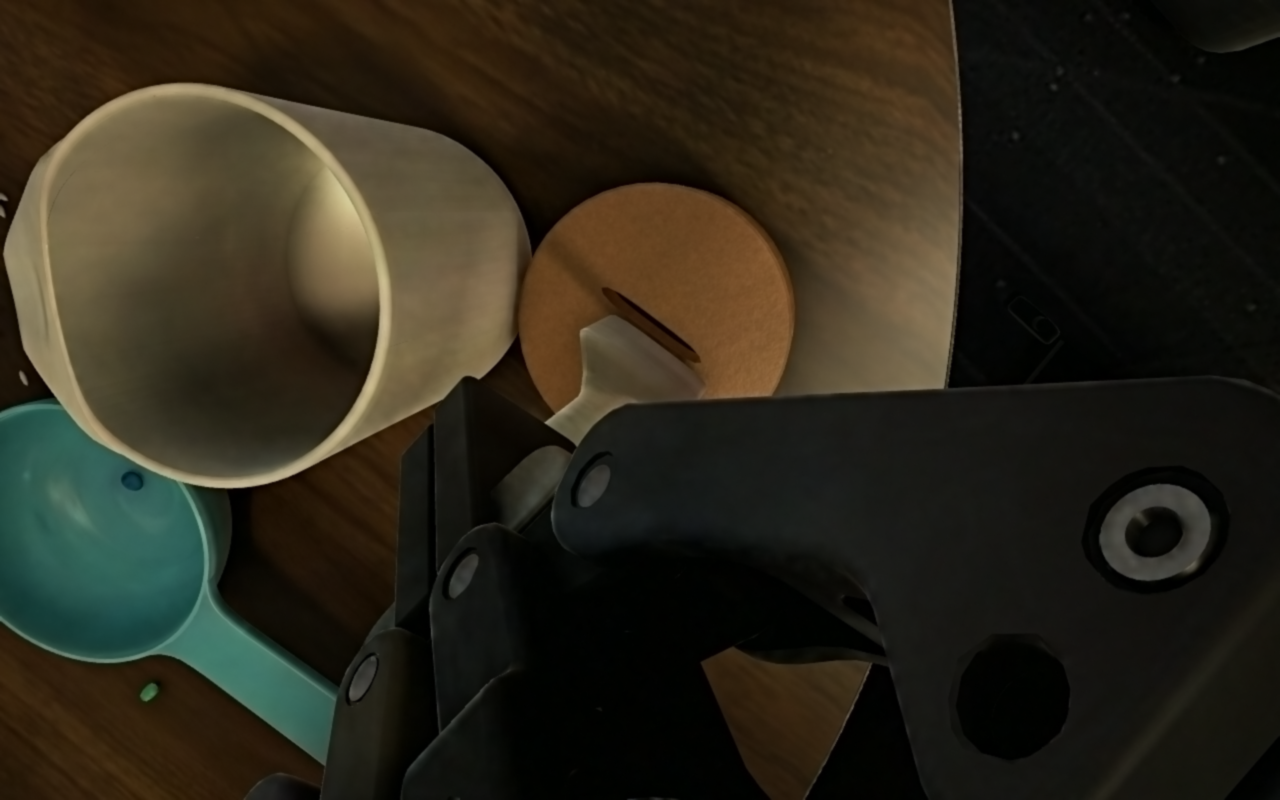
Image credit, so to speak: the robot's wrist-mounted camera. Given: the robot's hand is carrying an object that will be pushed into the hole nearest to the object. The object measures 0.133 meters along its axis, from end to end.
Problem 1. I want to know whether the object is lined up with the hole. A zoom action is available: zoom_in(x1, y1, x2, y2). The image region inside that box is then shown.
zoom_in(490, 240, 730, 480)
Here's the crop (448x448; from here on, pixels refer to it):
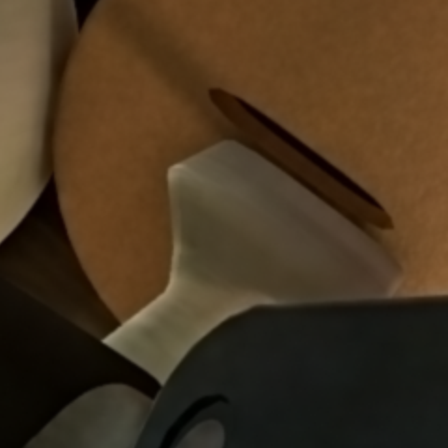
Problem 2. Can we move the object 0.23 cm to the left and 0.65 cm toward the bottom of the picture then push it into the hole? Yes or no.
No. That move goes the wrong way. Shift the object 0.23 cm to the left and 0.65 cm toward the top of the picture. Then guide it straight in.
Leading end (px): (314, 208)
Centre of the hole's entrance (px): (300, 158)
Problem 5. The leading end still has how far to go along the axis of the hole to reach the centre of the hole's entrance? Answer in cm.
Can't tell exactly from nearly end-on: about 0.00 to 1.60 cm. A look from the side would settle it.
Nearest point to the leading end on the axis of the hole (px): (298, 160)
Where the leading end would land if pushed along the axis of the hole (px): (317, 205)
